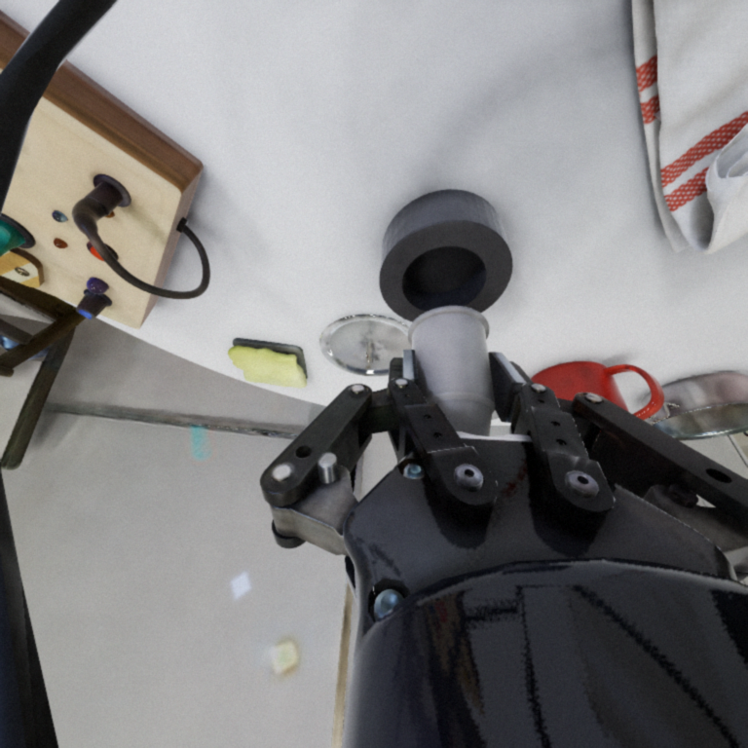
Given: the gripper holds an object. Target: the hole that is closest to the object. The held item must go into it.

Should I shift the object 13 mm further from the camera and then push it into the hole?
Not yet. That move goes the wrong way. Shift the object 13 mm nearer to the camera. Then slide it straight in.
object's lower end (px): [447, 332]
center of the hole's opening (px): [443, 283]
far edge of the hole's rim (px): [445, 312]
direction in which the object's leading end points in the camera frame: [0.07, -0.85, 0.52]
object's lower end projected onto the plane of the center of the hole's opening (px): [443, 299]
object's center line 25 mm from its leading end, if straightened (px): [450, 366]
